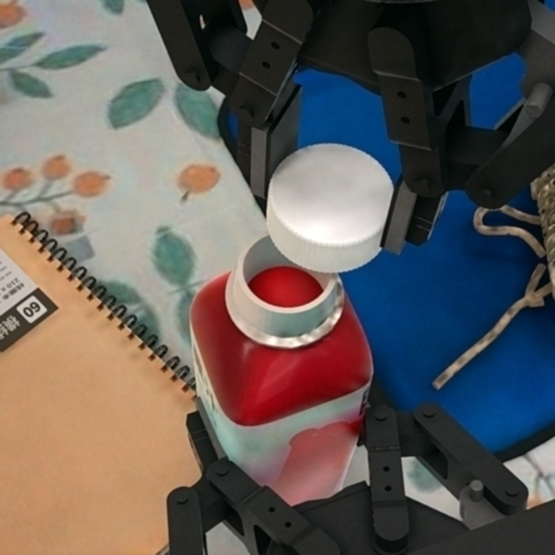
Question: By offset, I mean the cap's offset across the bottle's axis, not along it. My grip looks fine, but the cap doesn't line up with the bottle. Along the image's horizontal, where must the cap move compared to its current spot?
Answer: To the left of it.
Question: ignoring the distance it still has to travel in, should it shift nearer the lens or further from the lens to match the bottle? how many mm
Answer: nearer the lens, 16 mm
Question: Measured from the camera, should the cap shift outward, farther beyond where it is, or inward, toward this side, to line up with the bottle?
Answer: Inward
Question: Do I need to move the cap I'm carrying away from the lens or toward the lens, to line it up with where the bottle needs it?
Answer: I need to move it toward the lens.
